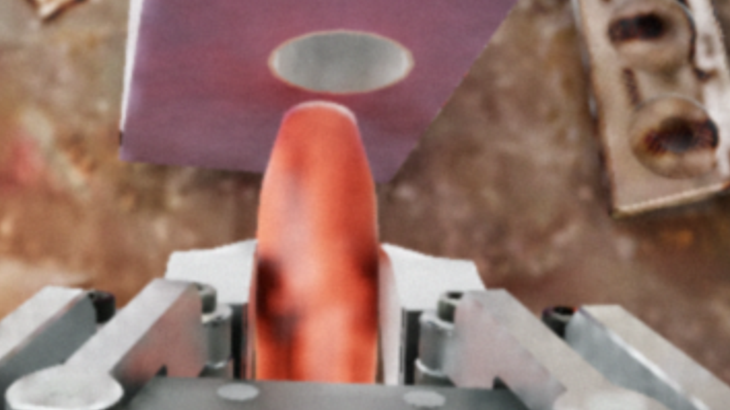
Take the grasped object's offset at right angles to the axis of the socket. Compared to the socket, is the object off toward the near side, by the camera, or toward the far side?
Toward the far side, 12.7 mm.
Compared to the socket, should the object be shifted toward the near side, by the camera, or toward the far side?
Toward the near side, 12.7 mm.
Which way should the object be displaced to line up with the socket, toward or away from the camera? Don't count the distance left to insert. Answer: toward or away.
toward
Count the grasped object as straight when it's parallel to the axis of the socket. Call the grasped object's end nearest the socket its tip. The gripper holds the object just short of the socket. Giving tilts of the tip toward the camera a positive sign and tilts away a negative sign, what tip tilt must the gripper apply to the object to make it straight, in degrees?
+9°
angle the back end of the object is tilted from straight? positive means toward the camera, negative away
+9°
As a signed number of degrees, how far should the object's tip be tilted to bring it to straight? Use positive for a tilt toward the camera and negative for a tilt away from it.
+9°
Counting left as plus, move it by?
-3.9 mm
